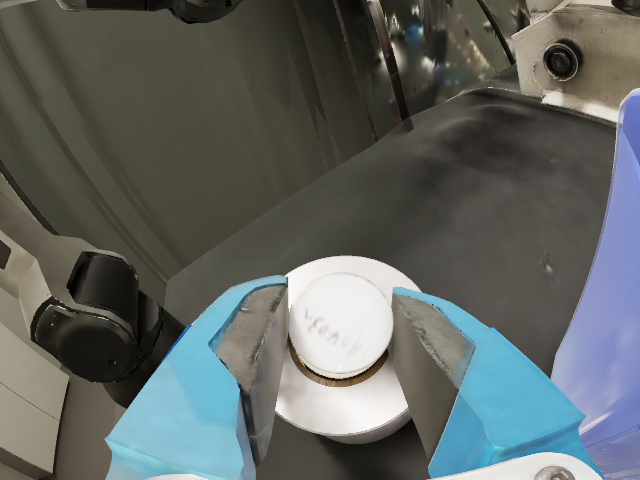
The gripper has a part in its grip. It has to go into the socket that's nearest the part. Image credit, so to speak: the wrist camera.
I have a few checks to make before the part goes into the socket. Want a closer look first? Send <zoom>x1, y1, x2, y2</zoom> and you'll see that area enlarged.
<zoom>270, 240, 420, 390</zoom>
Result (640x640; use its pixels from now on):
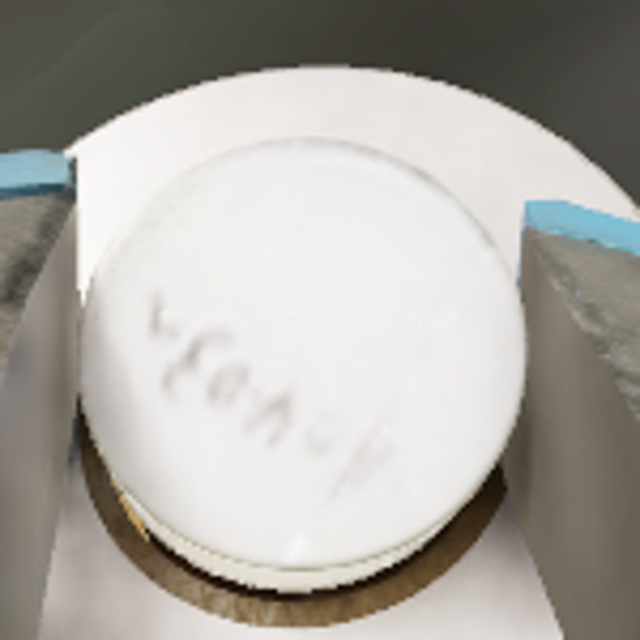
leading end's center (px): (296, 391)
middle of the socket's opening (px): (297, 410)
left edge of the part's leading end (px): (100, 435)
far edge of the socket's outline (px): (255, 243)
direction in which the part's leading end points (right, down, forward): [0.04, 0.46, 0.88]
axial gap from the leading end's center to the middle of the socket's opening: 4.9 mm
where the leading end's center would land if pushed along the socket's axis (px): (300, 408)
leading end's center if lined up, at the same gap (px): (293, 393)

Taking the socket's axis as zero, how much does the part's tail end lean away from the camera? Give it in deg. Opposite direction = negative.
-12

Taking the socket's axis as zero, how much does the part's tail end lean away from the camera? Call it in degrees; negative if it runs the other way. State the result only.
-12

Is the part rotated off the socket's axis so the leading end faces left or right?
left
